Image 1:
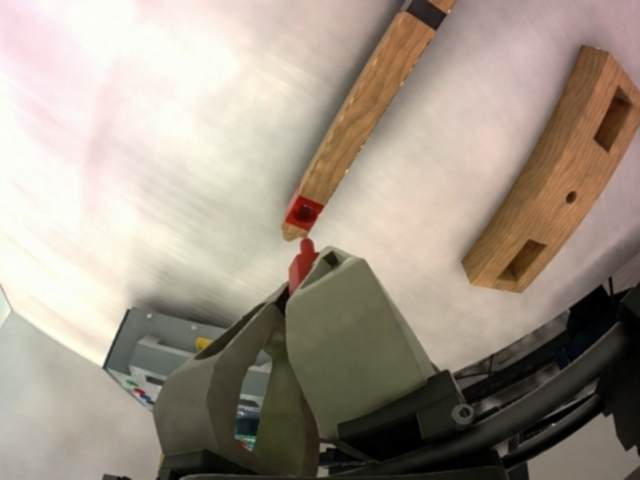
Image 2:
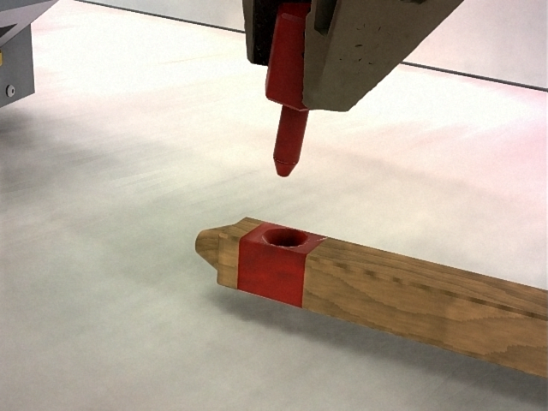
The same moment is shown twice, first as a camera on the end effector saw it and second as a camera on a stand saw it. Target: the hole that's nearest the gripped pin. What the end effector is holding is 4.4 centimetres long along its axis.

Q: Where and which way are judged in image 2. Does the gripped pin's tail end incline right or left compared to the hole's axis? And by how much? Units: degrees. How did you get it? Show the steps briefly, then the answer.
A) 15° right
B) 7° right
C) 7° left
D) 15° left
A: Leading end at (282,174)
20 mm back along its center line: (296,105)
If it were straight, that would be at (287,101)
The difference has a component of 9.1 px right
At about 3.93 px/mm, that's 9.1 / 3.93 = 2.3 mm
Its tail end leans asin(2.3 / 20) = 7° that way, so its leading end points left
Answer: B
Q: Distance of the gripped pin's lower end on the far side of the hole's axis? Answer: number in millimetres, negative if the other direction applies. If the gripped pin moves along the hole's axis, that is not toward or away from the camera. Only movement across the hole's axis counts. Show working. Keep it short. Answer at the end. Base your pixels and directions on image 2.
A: Image 2: leading end at (282,174), hole at (285,237)
Image 1: leading end at (306,238), hole at (304,214)
Let g be the gap along the axis, d the offset away from image 2's camera, and s the offset to the right in image 2
s ≈ -1.7 mm
In image 2 it looks 16.5 mm out along the axis: 0.92 g + 0.39 d = 16.5
In image 1 it looks 2.2 mm across the axis (right is positive): -0.99 d - 0.1 s = 2.2
Solving: g = 18.8 mm, d = -2.1 mm
Answer: -2.1
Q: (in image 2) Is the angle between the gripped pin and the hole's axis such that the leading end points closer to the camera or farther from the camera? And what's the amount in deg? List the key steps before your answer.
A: If it were straight, the gripped pin would be seen about 71° from end-on
It's seen about 64° from end-on
Its tail end leans 71 - 64 = 7° closer to the camera, so its leading end points farther from the camera
Answer: 7° farther
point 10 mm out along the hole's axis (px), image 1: (303,225)
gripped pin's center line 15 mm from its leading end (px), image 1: (308,257)
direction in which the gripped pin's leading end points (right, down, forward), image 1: [-0.11, -0.56, 0.82]
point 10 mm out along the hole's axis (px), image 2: (287,203)
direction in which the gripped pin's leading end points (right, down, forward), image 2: [-0.17, 0.86, 0.48]
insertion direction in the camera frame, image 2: [-0.06, 0.93, 0.36]
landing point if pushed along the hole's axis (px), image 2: (278,239)
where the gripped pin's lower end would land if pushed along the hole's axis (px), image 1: (308,216)
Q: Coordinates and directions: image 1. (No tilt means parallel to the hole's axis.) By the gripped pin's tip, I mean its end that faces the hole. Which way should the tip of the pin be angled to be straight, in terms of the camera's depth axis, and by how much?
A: Toward the camera, 7°
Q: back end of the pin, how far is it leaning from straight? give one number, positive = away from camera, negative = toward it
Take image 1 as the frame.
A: -7°
